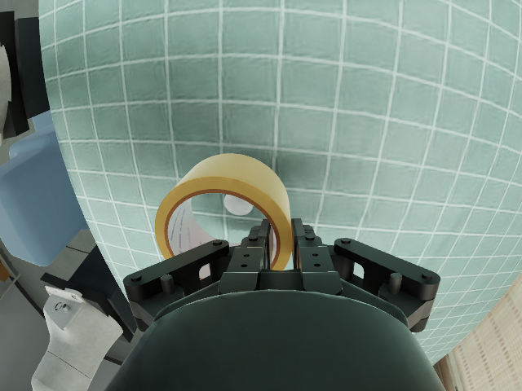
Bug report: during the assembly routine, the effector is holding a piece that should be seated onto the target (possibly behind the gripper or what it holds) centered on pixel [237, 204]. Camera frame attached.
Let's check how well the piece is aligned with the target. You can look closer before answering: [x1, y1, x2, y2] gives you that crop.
[160, 120, 340, 300]
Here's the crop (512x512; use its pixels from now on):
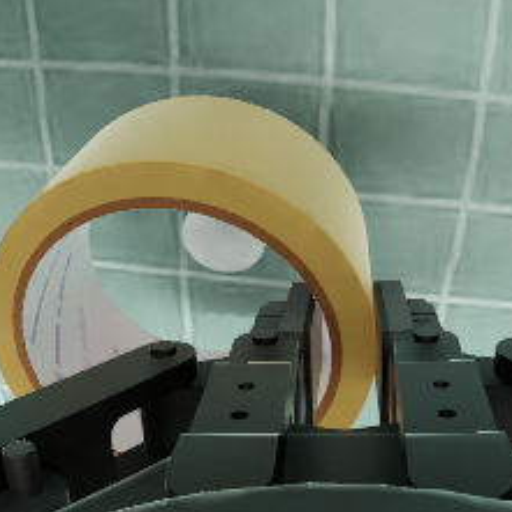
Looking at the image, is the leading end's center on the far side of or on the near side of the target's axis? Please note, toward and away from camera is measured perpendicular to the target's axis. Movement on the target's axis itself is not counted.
Near side
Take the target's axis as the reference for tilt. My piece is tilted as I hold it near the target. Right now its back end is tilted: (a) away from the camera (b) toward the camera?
b
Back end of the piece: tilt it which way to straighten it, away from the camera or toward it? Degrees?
Away from the camera, 8°
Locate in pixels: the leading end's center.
(207, 250)
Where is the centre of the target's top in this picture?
(221, 241)
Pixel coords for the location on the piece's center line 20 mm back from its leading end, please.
(195, 282)
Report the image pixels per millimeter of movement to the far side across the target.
2.4
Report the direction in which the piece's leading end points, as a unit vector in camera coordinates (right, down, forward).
[0.06, -0.40, 0.91]
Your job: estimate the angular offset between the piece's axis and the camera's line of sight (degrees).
28
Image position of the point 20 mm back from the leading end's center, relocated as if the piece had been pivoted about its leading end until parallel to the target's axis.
(192, 290)
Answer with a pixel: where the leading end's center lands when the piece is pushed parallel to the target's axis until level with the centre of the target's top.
(222, 209)
